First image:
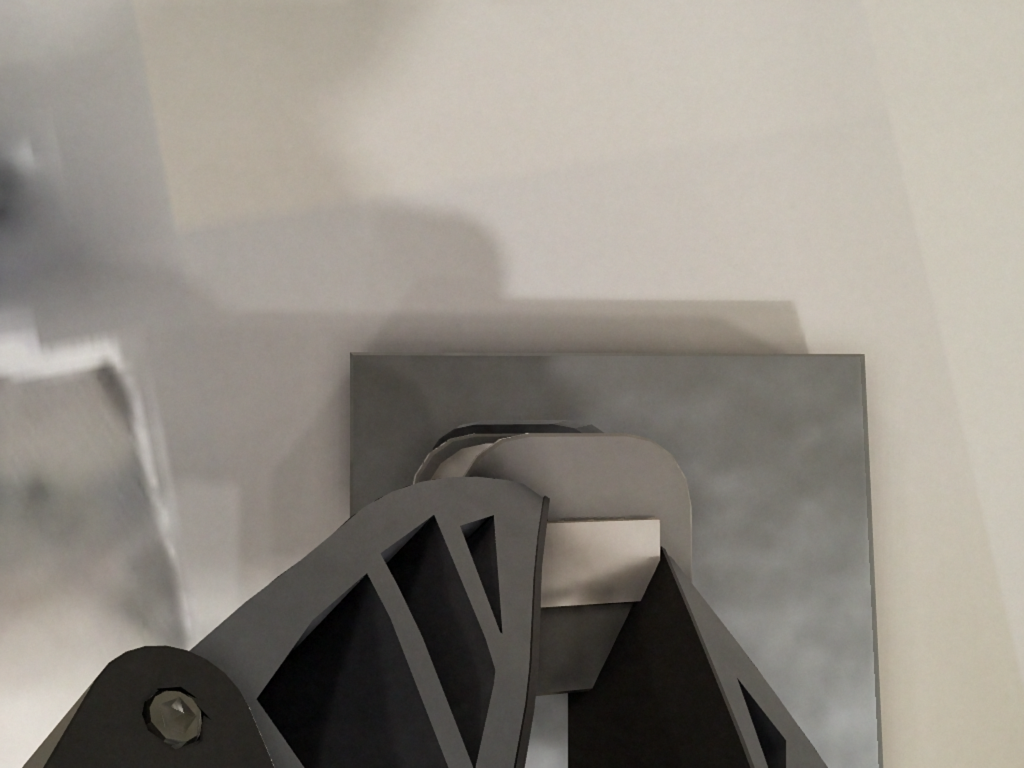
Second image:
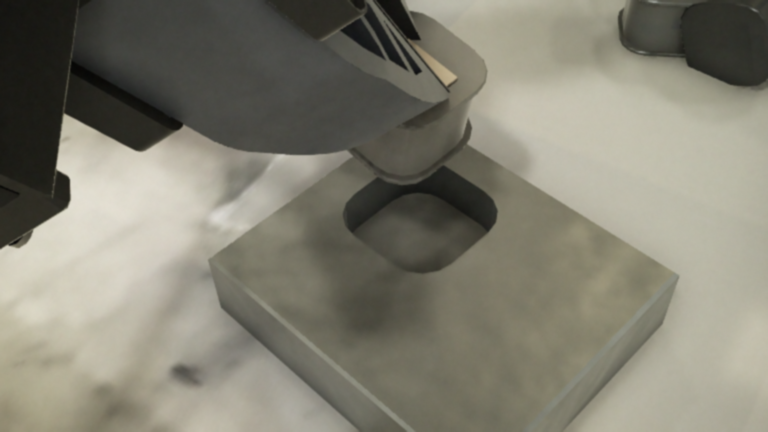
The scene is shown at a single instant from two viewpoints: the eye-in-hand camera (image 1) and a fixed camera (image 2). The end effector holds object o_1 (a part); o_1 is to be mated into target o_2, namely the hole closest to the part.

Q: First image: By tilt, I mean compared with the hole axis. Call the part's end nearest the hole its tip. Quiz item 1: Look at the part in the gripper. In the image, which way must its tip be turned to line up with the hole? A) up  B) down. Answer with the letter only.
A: B
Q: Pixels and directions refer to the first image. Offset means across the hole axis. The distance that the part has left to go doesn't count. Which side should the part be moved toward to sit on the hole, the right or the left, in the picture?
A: right
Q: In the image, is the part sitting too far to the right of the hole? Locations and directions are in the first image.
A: No
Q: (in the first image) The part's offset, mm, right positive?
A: -5.4 mm
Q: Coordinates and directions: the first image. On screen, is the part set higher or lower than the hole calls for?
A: lower
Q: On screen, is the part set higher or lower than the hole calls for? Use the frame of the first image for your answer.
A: lower
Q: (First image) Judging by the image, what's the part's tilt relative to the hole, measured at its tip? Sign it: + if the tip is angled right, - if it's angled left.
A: -11°
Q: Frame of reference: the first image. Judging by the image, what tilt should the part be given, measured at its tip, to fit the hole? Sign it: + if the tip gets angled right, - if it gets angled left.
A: 11°
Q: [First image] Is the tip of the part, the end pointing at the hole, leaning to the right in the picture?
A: No
